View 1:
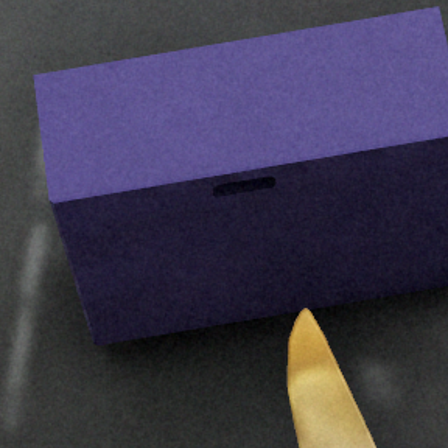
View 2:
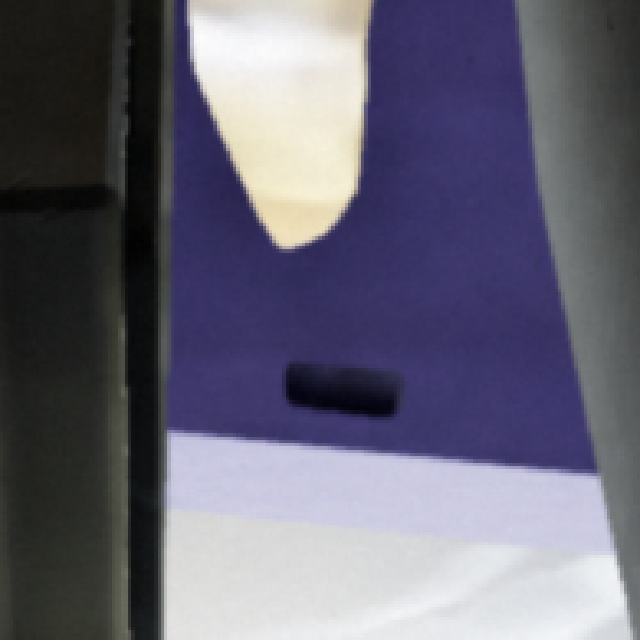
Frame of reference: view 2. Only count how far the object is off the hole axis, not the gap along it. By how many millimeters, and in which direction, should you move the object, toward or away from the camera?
3 mm toward the camera

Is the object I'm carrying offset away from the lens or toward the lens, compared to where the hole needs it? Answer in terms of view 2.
It's offset away from the lens.

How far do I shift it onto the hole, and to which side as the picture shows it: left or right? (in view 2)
6 mm to the right

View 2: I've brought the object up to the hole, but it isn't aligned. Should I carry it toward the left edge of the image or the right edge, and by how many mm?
The right edge, 6 mm

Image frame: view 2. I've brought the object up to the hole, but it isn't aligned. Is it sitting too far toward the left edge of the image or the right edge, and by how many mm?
The left edge, 6 mm
